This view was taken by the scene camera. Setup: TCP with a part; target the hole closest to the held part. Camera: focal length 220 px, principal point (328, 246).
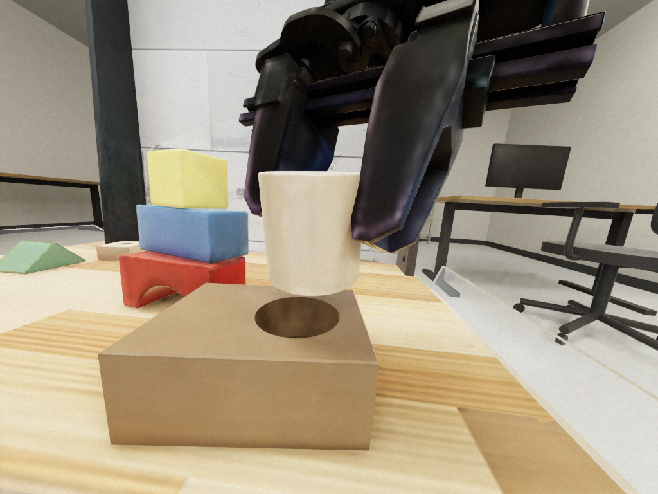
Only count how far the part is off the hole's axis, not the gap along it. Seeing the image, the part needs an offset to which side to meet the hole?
The left
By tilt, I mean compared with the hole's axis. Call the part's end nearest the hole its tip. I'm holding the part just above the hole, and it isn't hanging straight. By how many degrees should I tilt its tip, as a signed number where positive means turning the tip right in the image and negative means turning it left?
-4°
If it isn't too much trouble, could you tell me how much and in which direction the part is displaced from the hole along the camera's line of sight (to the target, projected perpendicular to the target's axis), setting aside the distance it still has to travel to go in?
4.8 mm toward the camera
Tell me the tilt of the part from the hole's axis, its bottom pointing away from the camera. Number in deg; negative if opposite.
9
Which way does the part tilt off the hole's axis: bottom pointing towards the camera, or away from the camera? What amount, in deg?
away, 9 degrees
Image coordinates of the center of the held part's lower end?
(314, 272)
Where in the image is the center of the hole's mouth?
(298, 313)
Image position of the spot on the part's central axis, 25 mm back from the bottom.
(312, 190)
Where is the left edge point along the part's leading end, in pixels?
(268, 273)
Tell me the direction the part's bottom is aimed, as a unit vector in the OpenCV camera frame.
[-0.01, 0.94, 0.34]
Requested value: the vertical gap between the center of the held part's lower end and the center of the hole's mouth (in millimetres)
16.7 mm
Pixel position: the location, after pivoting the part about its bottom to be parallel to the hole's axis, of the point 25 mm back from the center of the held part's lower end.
(318, 190)
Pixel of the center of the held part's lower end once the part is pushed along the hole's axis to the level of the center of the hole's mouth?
(311, 321)
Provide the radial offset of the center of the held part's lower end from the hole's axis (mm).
6.7 mm
